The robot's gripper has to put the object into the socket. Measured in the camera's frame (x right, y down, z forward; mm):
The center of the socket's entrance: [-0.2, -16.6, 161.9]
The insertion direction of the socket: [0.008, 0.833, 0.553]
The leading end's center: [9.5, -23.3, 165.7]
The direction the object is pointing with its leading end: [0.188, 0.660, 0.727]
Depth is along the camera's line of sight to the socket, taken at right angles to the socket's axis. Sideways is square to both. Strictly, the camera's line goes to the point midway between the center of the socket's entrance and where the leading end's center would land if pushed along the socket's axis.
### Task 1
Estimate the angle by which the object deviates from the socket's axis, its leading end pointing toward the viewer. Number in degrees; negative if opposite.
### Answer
-14
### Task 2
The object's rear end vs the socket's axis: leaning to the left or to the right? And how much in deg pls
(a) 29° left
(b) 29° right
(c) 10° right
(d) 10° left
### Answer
d
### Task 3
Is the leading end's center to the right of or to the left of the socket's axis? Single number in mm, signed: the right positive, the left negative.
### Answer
10
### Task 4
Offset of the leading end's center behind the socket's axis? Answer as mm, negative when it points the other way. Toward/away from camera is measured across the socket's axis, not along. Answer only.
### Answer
7
